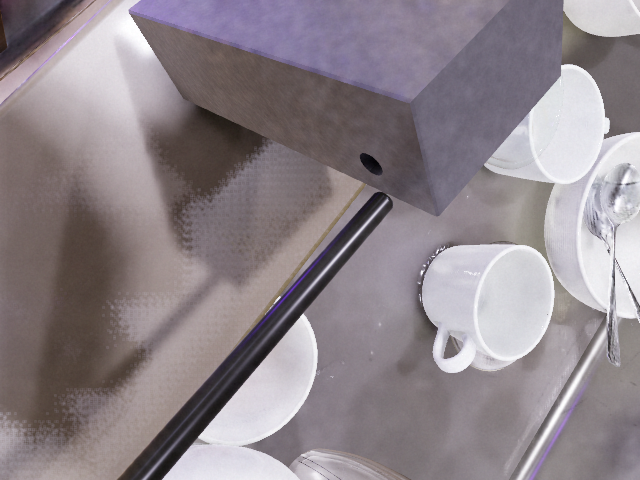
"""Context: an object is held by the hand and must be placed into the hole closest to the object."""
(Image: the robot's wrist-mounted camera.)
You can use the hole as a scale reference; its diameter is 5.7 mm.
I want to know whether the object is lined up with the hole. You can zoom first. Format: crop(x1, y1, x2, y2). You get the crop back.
crop(250, 70, 460, 280)
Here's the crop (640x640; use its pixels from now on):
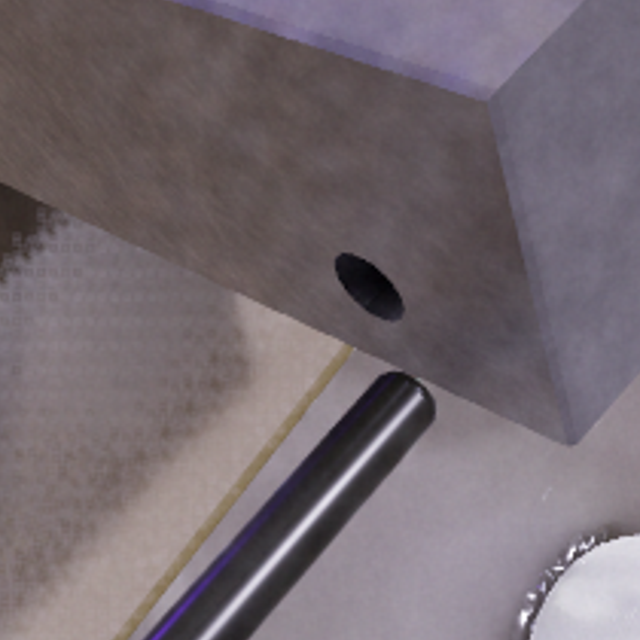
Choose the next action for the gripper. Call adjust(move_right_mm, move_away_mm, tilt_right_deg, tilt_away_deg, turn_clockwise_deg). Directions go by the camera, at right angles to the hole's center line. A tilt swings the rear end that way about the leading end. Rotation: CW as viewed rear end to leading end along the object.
adjust(-6.5, 0.0, -1, -1, 0)
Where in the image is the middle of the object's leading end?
x=415, y=389
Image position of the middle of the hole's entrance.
x=369, y=287
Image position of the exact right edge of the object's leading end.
x=442, y=413
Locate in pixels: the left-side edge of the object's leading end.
x=387, y=365
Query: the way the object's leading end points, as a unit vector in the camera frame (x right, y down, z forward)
[0.64, -0.72, 0.26]
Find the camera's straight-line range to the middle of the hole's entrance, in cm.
10.5 cm
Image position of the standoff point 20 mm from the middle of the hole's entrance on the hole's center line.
x=159, y=507
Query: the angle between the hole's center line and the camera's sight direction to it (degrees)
64°
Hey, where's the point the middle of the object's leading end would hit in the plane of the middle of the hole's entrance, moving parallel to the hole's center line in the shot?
x=443, y=358
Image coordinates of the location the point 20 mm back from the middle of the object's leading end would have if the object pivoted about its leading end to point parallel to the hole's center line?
x=205, y=616
